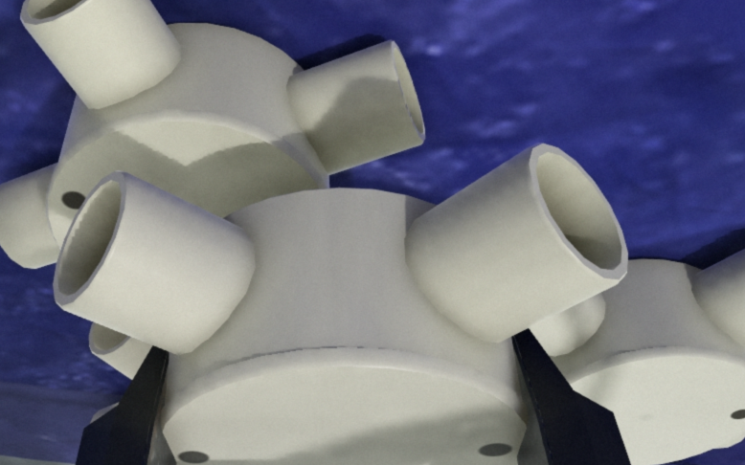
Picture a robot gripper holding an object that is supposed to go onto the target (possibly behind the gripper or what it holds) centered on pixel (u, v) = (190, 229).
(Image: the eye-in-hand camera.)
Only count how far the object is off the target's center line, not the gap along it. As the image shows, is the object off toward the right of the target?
Yes

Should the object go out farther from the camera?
Yes

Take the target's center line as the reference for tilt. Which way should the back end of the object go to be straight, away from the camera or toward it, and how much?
Toward the camera, 5 degrees.
